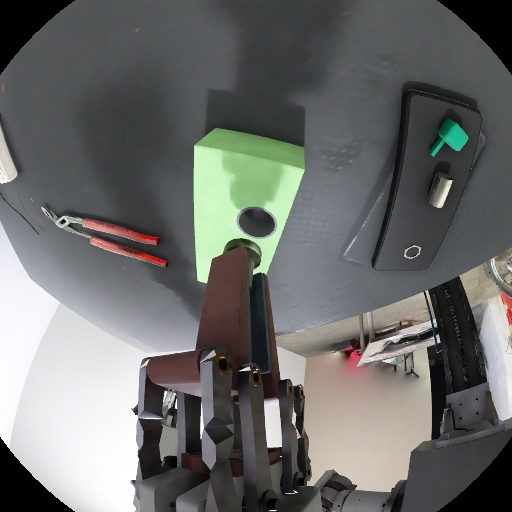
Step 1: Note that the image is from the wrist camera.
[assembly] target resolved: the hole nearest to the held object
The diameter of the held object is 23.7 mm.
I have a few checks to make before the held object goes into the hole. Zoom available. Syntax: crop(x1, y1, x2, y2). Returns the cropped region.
crop(190, 190, 290, 290)
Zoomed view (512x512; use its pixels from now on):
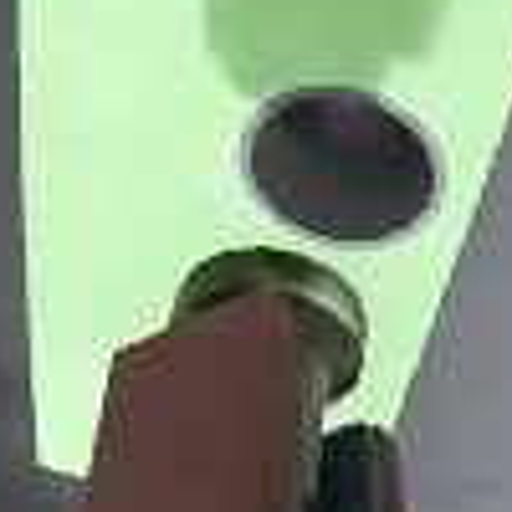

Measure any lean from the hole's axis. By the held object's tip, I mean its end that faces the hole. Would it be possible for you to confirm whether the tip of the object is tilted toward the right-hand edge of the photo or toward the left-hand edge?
It is tilted toward the left-hand edge.

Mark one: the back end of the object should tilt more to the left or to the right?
left
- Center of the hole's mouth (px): (341, 172)
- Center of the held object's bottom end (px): (270, 317)
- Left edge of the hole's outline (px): (249, 146)
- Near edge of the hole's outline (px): (363, 99)
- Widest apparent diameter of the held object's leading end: 193 px
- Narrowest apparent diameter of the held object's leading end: 130 px
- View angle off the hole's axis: 41°
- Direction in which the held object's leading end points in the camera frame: [0.08, -0.74, 0.67]
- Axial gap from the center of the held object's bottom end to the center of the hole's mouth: 2.78 cm
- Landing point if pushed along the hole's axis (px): (313, 173)
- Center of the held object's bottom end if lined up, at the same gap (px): (301, 317)
